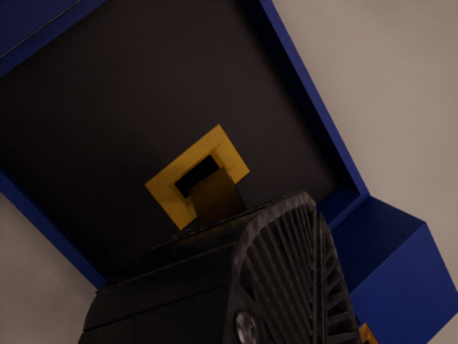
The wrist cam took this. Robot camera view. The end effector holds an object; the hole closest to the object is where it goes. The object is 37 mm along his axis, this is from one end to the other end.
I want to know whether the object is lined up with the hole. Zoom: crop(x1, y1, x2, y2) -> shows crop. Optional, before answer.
crop(160, 110, 300, 250)
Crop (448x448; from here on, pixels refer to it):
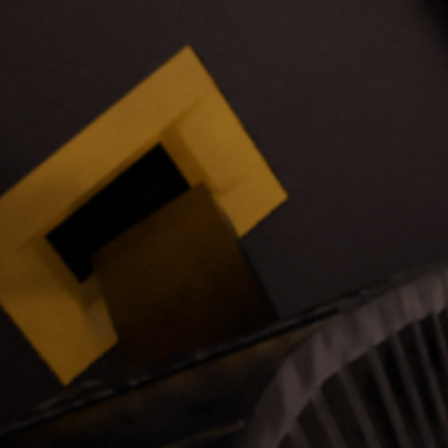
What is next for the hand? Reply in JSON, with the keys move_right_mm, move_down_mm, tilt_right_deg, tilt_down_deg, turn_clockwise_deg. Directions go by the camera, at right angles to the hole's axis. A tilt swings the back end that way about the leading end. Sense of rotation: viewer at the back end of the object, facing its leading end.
{"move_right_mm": -1.5, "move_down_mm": -0.8, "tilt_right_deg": 14, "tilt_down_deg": -7, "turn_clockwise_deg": 1}
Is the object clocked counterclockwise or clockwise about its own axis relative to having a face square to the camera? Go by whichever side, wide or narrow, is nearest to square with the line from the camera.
Counterclockwise
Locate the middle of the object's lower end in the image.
(159, 236)
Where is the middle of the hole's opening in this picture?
(126, 217)
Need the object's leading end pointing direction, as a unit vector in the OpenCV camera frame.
[-0.21, -0.42, 0.88]
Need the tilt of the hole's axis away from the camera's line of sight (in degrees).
29 degrees
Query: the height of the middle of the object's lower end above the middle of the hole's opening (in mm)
3.4 mm
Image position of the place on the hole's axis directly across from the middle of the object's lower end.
(143, 229)
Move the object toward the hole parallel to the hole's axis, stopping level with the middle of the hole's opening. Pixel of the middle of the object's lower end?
(143, 224)
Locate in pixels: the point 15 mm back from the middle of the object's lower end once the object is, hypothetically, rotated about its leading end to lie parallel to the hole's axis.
(241, 295)
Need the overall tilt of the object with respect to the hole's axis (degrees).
16 degrees
